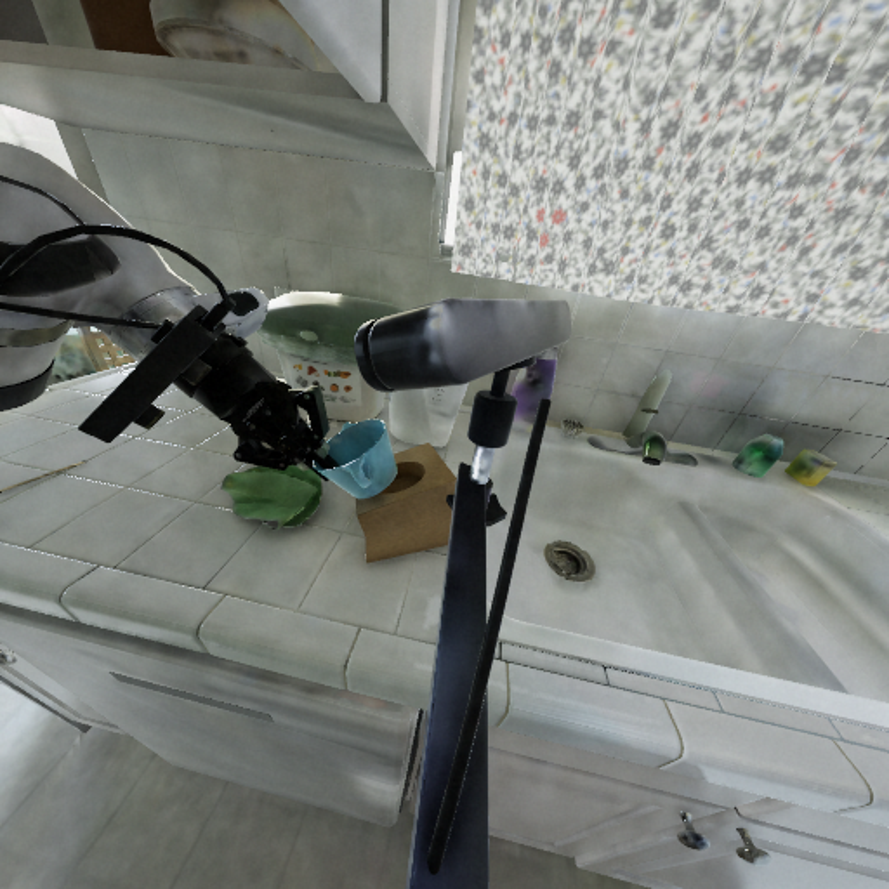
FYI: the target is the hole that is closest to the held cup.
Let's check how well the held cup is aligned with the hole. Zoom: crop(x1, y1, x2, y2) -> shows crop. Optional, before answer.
crop(280, 380, 460, 560)
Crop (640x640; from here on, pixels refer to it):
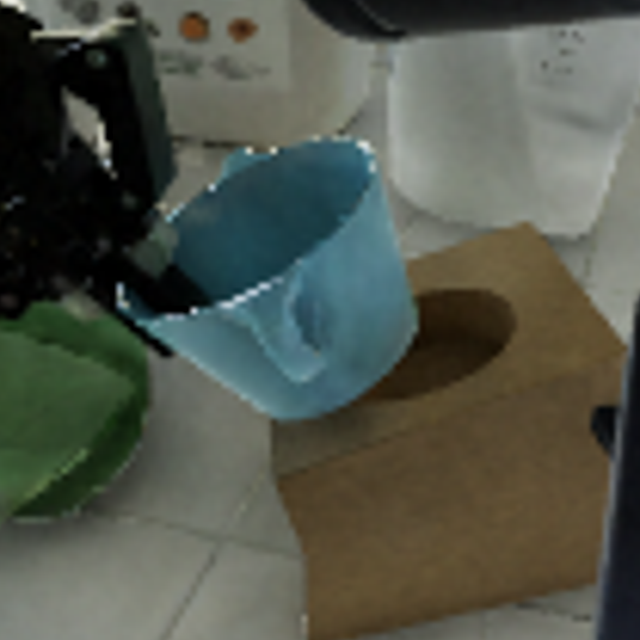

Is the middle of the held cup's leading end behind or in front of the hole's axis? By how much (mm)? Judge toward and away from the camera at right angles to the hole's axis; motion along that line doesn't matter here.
Can't tell exactly from this view: probably between 16 mm in front and 6 mm behind. I'd look again from closer, or from another side.

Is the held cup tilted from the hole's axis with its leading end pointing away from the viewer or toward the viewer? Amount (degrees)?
6° away

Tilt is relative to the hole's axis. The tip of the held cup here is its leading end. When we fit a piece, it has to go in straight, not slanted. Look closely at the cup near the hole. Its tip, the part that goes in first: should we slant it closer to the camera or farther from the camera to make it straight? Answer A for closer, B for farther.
A

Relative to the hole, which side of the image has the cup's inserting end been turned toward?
Right

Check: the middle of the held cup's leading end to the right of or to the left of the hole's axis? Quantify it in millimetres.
Unclear from this view: somewhere between 37 mm left and 27 mm left. A closer look or another angle would help.

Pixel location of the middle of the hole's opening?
(416, 341)

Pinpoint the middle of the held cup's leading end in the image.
(338, 353)

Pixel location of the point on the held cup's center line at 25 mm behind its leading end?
(304, 305)

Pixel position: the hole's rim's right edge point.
(514, 306)

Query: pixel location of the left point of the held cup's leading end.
(258, 398)

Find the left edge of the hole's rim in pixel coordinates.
(314, 378)

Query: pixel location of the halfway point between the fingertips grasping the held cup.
(191, 331)

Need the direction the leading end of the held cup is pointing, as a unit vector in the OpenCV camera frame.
[0.37, 0.76, 0.54]

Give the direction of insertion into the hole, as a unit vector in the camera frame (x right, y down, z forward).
[0.21, 0.89, 0.41]

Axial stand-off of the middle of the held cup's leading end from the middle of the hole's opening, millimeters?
Unclear at this size: roughly 0 to 20 mm. A closer look would help.

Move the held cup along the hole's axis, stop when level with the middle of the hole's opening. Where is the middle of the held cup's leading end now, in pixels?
(346, 374)

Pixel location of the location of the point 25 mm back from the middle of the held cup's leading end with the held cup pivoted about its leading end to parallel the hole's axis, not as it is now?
(317, 296)
